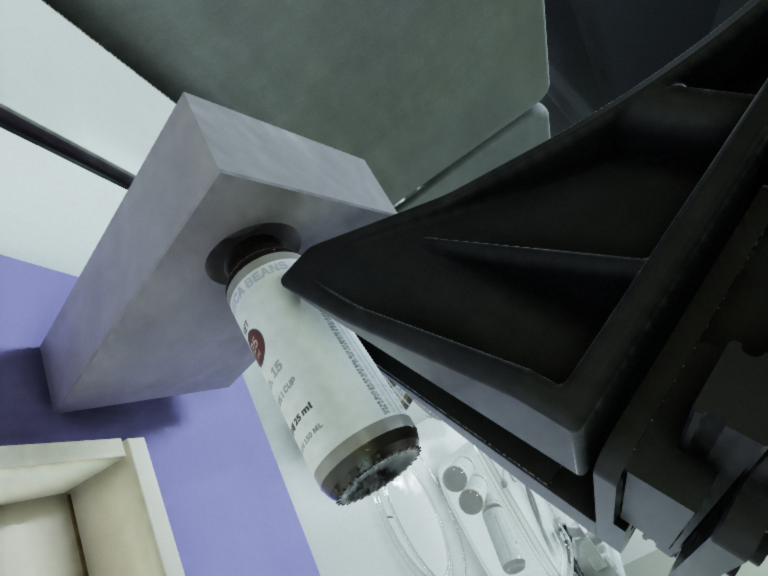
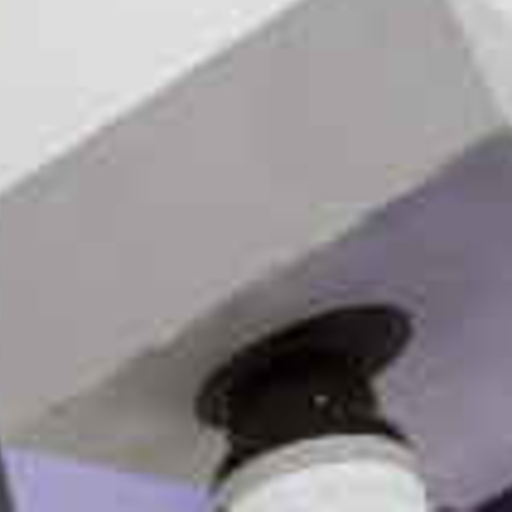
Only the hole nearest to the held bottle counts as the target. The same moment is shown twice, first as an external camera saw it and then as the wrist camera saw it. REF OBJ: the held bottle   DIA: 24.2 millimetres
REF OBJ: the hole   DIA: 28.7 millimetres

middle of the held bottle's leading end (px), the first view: [255, 259]
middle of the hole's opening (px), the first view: [255, 255]
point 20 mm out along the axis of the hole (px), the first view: [280, 312]
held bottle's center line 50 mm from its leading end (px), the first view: [336, 400]
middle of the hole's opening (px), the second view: [305, 369]
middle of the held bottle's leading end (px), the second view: [298, 391]
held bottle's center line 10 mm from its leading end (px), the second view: [312, 482]
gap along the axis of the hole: 2.1 mm
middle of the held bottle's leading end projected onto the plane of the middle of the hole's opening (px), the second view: [292, 373]
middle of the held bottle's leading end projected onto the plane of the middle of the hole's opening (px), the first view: [252, 253]

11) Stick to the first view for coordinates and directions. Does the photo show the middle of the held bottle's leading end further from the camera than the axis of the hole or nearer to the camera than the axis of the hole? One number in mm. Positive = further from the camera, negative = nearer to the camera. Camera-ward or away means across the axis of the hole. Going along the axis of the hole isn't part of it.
-1.6

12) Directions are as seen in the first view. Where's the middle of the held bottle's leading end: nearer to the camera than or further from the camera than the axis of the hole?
nearer

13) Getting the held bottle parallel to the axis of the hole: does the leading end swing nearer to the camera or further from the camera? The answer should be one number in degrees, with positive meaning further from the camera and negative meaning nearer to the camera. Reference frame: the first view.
-10

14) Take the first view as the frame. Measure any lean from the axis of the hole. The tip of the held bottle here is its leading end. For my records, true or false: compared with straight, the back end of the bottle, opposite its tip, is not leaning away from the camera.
True

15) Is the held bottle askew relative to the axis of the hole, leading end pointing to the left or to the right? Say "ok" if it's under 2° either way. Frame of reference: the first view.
left

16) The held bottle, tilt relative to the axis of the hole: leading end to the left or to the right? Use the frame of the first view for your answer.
left

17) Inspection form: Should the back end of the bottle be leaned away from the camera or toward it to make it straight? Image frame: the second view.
The back end should be leaned 7° away from the camera.

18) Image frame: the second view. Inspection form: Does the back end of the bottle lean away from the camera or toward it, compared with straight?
The back end leans 7° toward the camera.
